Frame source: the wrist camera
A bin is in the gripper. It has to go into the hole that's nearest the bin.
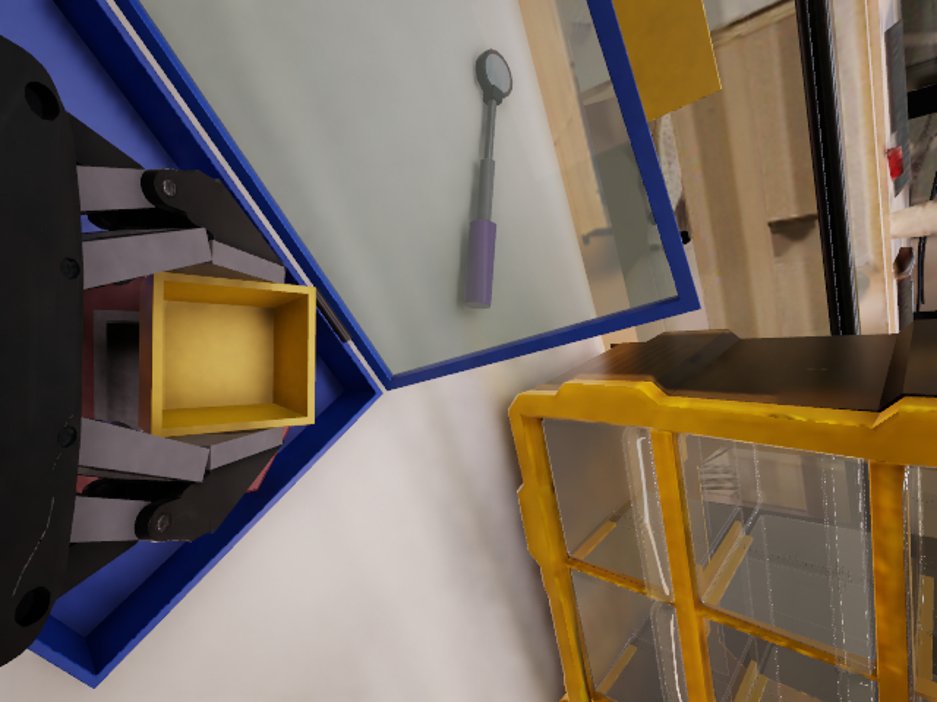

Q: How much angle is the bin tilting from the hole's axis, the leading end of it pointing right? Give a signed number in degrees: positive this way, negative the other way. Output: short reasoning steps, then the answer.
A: Leading end at [218, 355]
20 mm back along its center line: [234, 354]
If it were straight, that would be at [239, 354]
The difference has a component of 4.3 px left
At about 3.33 px/mm, that's 4.3 / 3.33 = 1.3 mm
Its tail end leans asin(1.3 / 20) = 4° that way, so its leading end points right
So: 4
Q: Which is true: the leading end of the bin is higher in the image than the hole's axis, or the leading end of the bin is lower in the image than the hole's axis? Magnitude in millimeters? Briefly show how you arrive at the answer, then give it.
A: Leading end at [218, 355], hole at [186, 385]
Gap along the axis ≈ 25.0 mm
Pushed straight in, it lands at [197, 355]
Its miss has a component of 30.3 px up in the image
Scale that way ≈ 2.61 px/mm
Offset = 30.3 / 2.61 = 11.6 mm
So: higher, 11.6 mm
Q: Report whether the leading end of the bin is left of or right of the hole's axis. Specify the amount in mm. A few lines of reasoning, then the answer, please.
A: Leading end at [218, 355], hole at [186, 385]
Gap along the axis ≈ 25.0 mm
Pushed straight in, it lands at [197, 355]
Its miss has a component of 11.4 px right
Scale that way ≈ 2.93 px/mm
Offset = 11.4 / 2.93 = 3.9 mm
So: right, 3.9 mm
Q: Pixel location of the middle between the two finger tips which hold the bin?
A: [248, 355]
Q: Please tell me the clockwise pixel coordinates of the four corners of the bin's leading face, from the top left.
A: [139, 282], [286, 295], [285, 416], [137, 427]
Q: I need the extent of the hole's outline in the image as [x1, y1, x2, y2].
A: [106, 320, 252, 460]
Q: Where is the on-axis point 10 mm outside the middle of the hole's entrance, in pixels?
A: [193, 387]
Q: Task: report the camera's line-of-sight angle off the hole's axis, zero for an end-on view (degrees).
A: 14°
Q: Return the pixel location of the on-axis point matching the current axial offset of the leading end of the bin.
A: [206, 389]
